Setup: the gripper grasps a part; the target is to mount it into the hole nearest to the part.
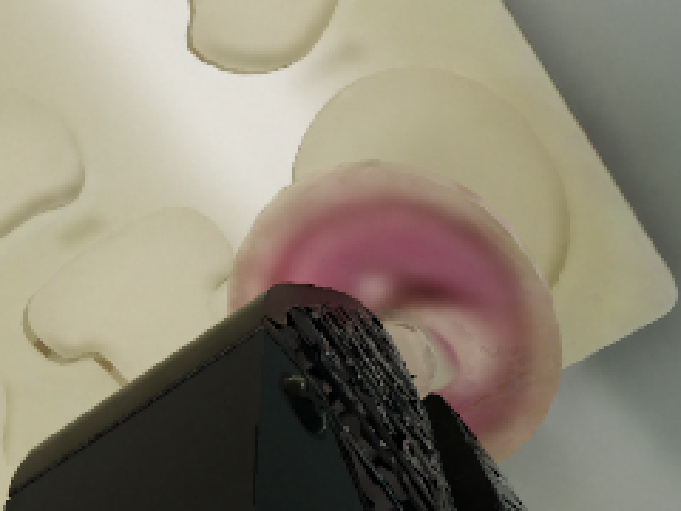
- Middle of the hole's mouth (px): (429, 214)
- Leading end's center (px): (398, 321)
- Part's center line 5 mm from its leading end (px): (395, 339)
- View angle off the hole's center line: 17°
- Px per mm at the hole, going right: 6.6
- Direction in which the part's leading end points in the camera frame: [0.15, -0.44, 0.89]
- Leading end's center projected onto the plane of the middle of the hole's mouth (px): (422, 236)
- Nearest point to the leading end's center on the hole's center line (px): (407, 295)
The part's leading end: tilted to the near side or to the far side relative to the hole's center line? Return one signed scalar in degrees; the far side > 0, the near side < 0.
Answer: -4
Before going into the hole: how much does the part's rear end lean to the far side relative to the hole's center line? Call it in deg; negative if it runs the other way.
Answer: 4
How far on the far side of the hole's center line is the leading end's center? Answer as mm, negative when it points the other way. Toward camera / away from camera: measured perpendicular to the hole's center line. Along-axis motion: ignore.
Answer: 4
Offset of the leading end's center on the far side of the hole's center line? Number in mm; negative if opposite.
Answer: 4
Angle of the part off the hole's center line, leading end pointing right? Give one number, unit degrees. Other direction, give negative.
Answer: -2
